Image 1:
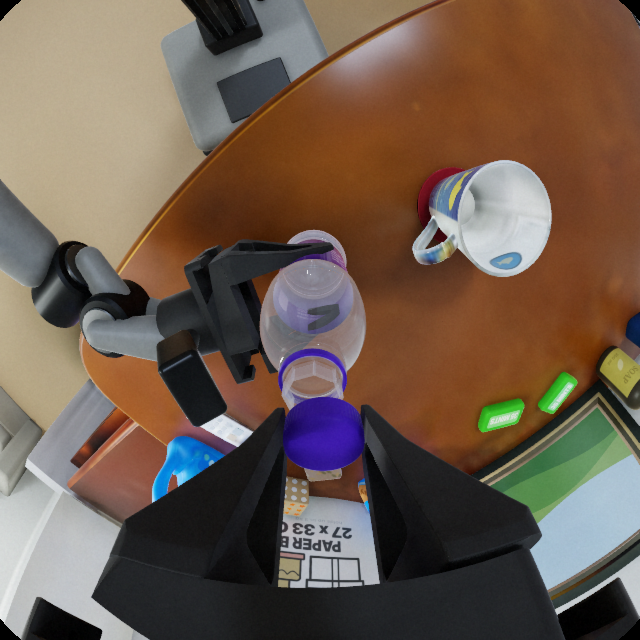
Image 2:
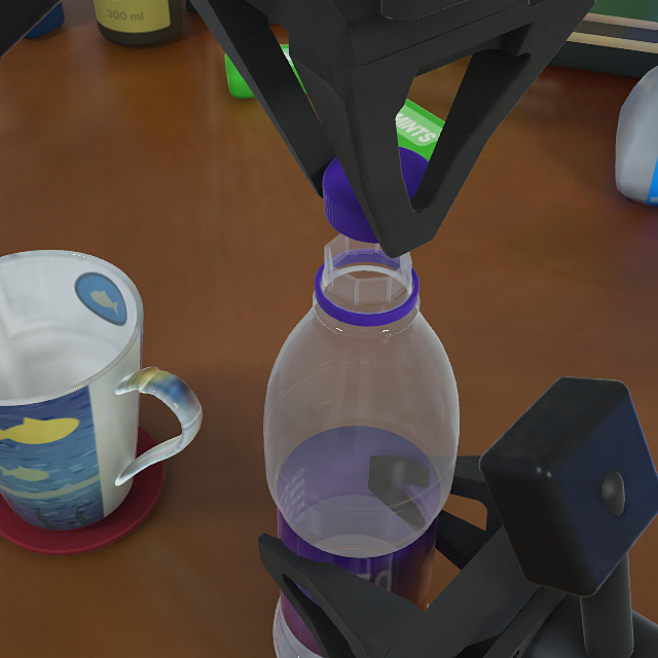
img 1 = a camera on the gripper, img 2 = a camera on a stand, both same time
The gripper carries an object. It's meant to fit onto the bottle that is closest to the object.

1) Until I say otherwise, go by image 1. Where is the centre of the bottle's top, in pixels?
(312, 397)
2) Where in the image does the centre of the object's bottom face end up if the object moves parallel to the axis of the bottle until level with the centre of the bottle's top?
(322, 408)
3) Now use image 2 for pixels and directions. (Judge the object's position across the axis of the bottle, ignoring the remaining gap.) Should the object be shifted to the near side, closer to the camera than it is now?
Yes
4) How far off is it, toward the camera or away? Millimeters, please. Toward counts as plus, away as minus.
-7 mm
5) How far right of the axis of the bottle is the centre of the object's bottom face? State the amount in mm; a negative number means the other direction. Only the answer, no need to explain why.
2
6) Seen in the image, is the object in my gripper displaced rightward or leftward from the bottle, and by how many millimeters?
Rightward, 2 mm
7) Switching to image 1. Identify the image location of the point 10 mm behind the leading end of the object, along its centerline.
(323, 445)
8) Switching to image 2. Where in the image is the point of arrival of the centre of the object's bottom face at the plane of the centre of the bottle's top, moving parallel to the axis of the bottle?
(377, 238)
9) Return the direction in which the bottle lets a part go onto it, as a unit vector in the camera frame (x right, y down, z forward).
[-0.01, 0.73, 0.69]
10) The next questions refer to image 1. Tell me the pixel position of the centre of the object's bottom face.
(323, 426)
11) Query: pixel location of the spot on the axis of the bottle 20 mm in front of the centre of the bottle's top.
(312, 434)
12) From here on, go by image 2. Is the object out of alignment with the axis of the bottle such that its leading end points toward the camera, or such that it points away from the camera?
Away
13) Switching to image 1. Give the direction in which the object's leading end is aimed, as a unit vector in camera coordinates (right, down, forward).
[-0.02, -0.40, 0.92]
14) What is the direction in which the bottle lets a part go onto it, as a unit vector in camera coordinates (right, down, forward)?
[-0.02, -0.45, 0.89]
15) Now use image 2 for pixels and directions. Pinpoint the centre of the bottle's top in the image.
(368, 253)
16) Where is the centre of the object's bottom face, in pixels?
(379, 208)
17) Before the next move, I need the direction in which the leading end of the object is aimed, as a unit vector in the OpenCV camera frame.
[0.03, 0.71, 0.71]
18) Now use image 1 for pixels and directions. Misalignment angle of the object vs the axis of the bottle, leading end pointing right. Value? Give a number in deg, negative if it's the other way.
0
